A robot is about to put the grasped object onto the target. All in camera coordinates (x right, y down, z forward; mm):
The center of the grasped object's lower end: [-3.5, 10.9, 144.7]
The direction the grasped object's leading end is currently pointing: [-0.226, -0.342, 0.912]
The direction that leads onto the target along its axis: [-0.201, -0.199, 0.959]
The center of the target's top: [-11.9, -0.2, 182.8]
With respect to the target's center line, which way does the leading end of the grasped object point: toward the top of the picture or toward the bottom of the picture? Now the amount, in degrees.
up, 9°
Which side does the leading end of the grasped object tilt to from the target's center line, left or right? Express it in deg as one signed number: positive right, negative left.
-2
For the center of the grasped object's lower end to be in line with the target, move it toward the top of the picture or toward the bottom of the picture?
up
